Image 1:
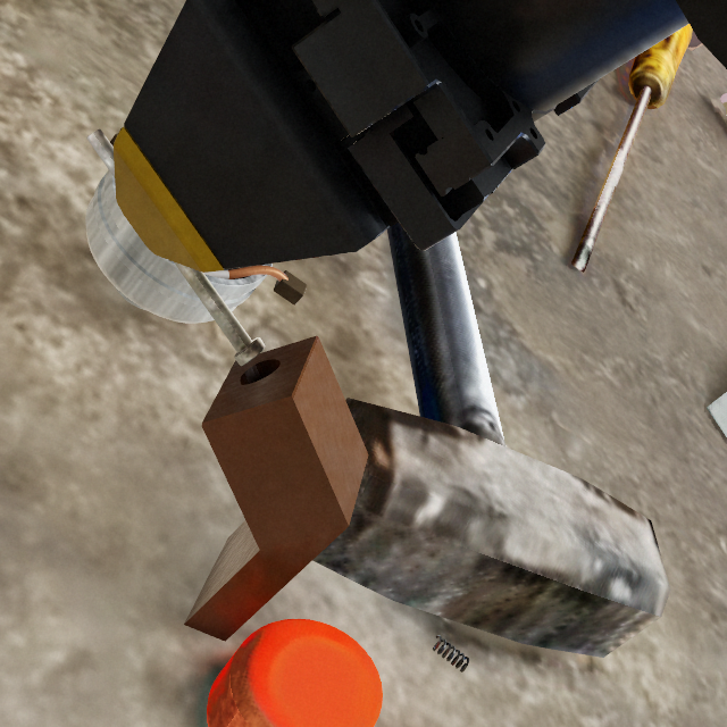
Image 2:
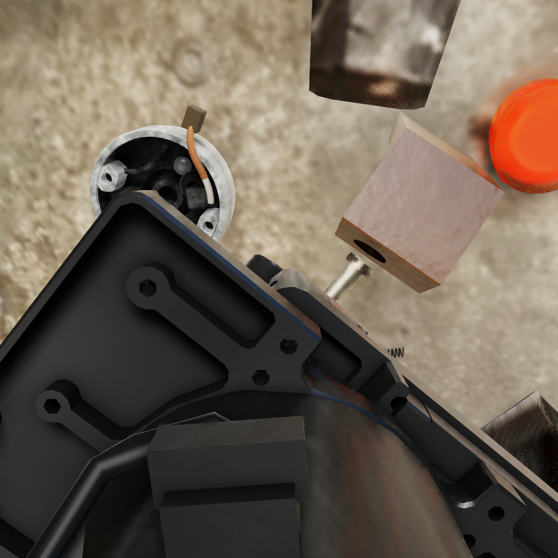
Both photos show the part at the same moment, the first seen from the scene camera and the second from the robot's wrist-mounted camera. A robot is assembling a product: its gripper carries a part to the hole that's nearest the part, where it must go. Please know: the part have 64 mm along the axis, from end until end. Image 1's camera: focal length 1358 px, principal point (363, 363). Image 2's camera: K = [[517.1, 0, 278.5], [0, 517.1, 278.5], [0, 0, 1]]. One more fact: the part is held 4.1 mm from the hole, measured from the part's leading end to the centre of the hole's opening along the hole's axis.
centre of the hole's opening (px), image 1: (260, 371)
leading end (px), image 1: (254, 356)
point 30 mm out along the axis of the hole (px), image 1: (210, 259)
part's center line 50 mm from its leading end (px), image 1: (129, 183)
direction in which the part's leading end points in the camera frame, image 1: [0.57, 0.81, 0.16]
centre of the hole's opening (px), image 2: (370, 250)
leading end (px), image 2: (362, 261)
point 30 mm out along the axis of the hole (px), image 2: (316, 326)
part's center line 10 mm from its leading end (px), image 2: (341, 284)
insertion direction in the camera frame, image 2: [0.58, -0.81, 0.10]
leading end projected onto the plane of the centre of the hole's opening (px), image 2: (370, 250)
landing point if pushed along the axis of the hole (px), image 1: (260, 371)

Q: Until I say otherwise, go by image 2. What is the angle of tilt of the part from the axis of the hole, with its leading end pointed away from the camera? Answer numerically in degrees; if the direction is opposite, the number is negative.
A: -15

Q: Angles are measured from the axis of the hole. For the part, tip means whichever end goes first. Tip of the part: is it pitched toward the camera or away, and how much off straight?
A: Toward, 15°

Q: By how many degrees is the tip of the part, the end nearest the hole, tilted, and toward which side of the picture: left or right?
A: 7° to the right

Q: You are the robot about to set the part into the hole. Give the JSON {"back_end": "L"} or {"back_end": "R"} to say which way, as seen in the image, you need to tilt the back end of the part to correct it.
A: {"back_end": "R"}
